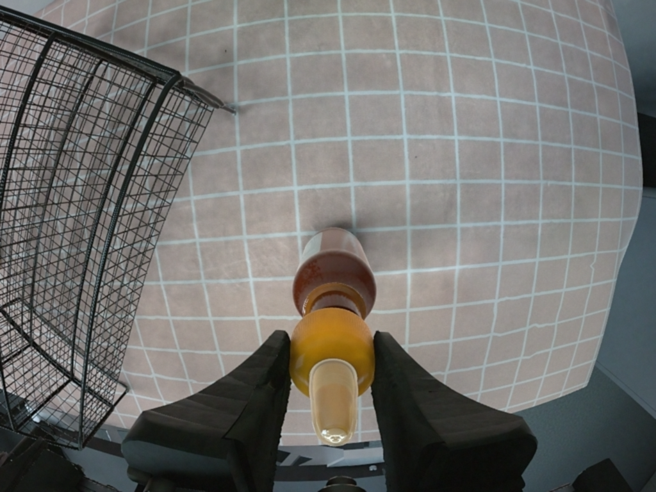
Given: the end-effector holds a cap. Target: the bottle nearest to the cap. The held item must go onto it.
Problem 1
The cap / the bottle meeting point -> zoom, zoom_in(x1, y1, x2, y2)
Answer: zoom_in(200, 250, 410, 460)
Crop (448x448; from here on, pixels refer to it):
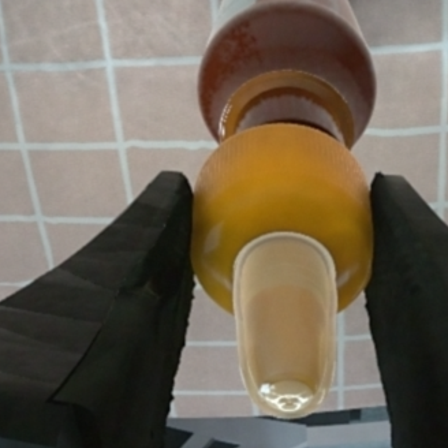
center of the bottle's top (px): [289, 172]
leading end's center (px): [281, 201]
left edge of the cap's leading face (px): [194, 202]
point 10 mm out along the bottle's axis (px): [290, 196]
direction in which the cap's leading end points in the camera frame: [0.01, -0.21, 0.98]
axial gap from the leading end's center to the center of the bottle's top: 16.7 mm
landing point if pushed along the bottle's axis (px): [281, 160]
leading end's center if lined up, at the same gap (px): [290, 214]
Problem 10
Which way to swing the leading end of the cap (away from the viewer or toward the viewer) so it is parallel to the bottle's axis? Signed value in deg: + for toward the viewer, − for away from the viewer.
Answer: +0.5
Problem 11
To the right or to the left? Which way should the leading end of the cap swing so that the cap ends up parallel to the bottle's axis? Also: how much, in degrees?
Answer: left, 0.2 degrees
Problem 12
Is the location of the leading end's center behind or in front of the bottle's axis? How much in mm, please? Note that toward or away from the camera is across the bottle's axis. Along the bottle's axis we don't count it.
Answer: in front, 2.8 mm
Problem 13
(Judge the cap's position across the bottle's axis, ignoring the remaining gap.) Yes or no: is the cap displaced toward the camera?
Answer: Yes
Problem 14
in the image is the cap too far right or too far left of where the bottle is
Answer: too far left
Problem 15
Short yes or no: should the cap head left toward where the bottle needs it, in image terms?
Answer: No
